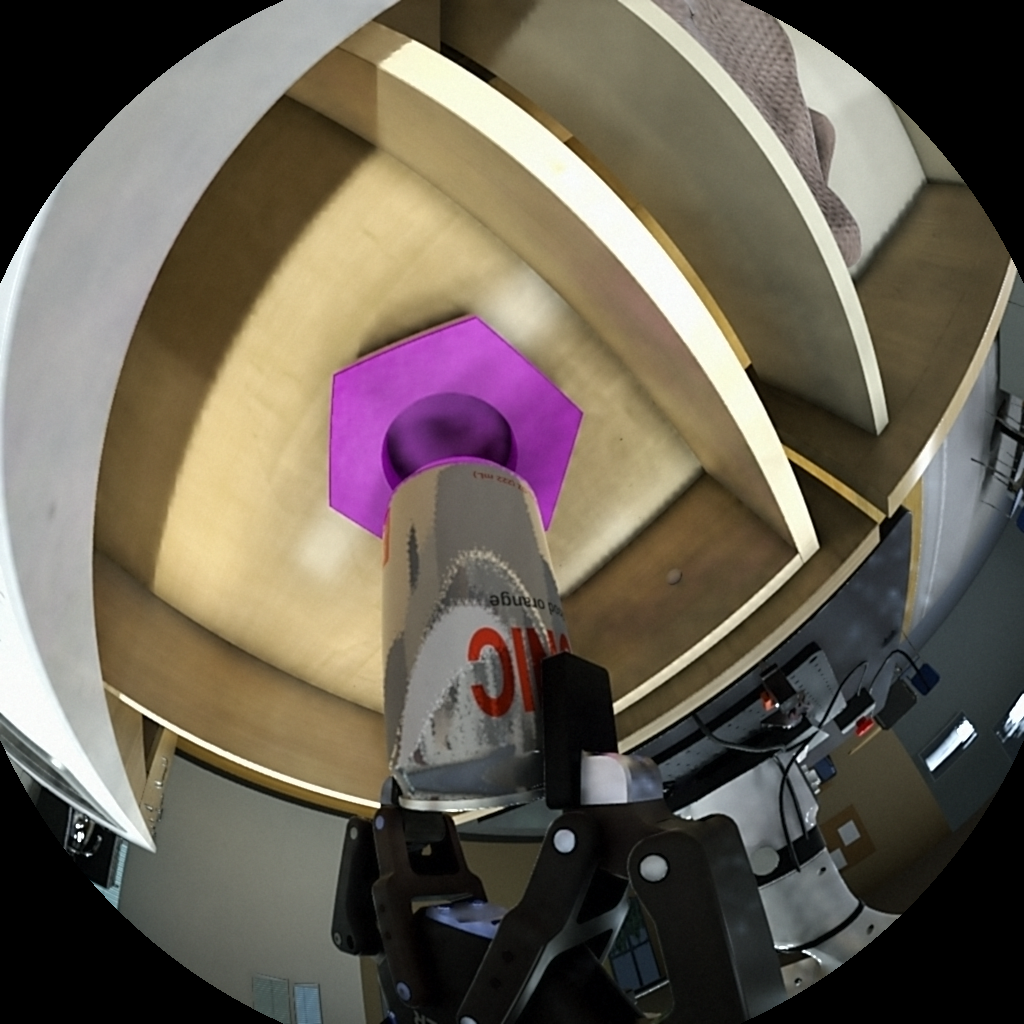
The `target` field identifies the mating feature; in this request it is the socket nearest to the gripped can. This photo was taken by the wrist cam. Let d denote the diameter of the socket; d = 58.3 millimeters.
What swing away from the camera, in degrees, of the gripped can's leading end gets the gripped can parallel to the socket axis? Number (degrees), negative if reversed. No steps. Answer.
22
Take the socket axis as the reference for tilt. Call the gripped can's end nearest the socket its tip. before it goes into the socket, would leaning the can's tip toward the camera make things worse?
yes
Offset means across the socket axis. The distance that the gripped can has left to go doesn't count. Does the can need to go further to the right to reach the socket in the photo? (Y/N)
N
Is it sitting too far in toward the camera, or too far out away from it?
Too far out away from it
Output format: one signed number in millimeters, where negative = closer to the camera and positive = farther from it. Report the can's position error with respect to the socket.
8.1
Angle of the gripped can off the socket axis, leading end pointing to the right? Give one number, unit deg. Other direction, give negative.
-1
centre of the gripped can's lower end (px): (459, 498)
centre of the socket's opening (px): (449, 459)
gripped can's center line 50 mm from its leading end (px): (471, 619)
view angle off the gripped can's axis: 51°
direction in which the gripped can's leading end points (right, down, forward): [-0.15, -0.80, 0.58]
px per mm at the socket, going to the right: 2.4
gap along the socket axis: 19.6 mm
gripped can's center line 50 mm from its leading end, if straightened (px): (466, 583)
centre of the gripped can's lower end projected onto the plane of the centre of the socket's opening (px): (458, 476)
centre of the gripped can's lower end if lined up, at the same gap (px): (449, 479)
